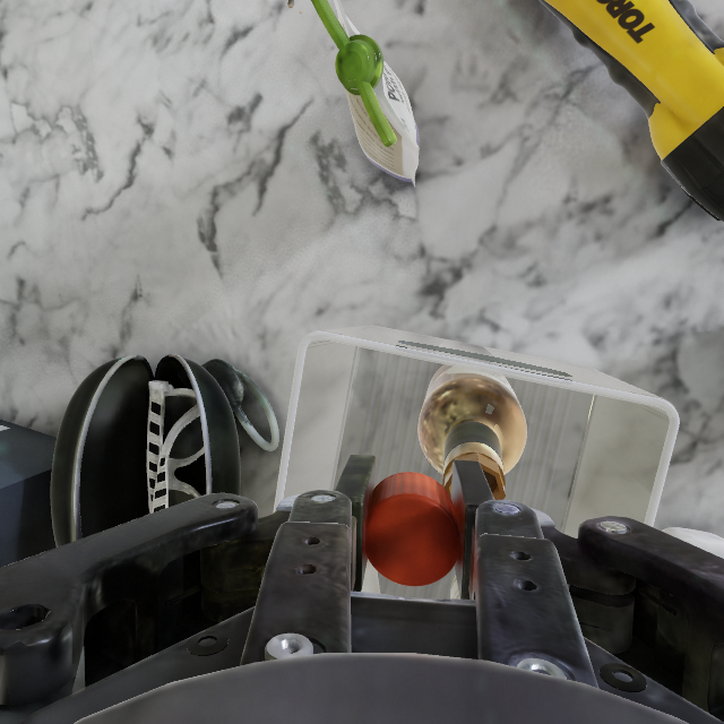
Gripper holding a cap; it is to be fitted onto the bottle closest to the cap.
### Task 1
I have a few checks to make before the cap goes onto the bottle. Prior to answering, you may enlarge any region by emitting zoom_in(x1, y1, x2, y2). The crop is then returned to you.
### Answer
zoom_in(250, 340, 560, 650)
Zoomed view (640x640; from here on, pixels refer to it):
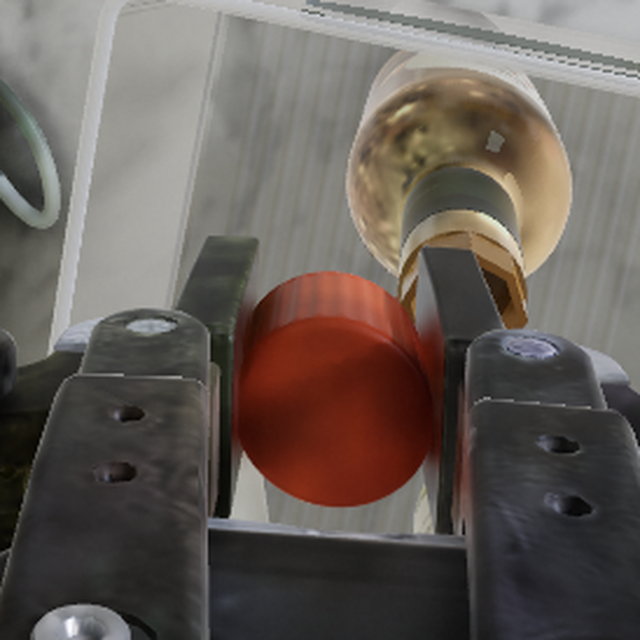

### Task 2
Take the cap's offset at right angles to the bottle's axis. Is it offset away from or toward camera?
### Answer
Toward

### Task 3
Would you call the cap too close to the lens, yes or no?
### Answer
Yes

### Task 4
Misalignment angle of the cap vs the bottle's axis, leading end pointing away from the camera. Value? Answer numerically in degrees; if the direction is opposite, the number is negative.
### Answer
-1.4

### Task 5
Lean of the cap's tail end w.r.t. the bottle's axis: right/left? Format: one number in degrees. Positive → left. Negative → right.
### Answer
-6.0

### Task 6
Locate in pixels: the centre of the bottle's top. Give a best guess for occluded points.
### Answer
(463, 312)

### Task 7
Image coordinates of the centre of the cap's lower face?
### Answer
(331, 356)

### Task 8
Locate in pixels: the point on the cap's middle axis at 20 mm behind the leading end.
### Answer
(334, 426)

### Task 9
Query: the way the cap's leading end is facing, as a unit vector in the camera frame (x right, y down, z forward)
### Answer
[0.07, -0.14, 0.99]

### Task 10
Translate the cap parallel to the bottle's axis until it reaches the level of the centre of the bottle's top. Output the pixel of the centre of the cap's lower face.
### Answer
(351, 281)
